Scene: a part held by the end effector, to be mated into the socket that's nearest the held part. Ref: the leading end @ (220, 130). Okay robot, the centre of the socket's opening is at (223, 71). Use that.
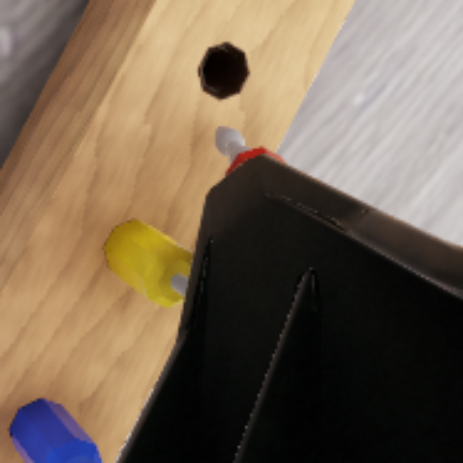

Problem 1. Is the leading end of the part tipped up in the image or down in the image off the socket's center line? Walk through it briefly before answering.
Leading end at (220, 130)
10 mm back along its center line: (239, 156)
If it were straight, that would be at (249, 142)
The difference has a component of 15.8 px down in the image
At about 6.51 px/mm, that's 15.8 / 6.51 = 2.4 mm
Its back end leans asin(2.4 / 10) = 14° that way, so its leading end points up in the image
Answer: up
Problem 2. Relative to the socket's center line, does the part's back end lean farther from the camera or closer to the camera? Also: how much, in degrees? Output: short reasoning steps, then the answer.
Leading end at (220, 130)
10 mm back along its center line: (239, 156)
If it were straight, that would be at (249, 142)
The difference has a component of 3.4 px closer to the camera
At about 5.63 px/mm, that's 3.4 / 5.63 = 0.6 mm
Its back end leans asin(0.6 / 10) = 3° that way, so its leading end points farther from the camera
Answer: closer, 3°
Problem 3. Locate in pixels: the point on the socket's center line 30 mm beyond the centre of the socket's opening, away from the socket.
(320, 103)
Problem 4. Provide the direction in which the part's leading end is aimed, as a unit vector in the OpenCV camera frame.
[-0.36, -0.44, 0.82]
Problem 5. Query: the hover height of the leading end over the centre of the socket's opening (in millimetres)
2.3 mm
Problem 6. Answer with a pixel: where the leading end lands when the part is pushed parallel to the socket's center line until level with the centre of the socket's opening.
(213, 127)
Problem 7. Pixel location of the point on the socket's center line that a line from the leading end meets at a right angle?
(230, 73)
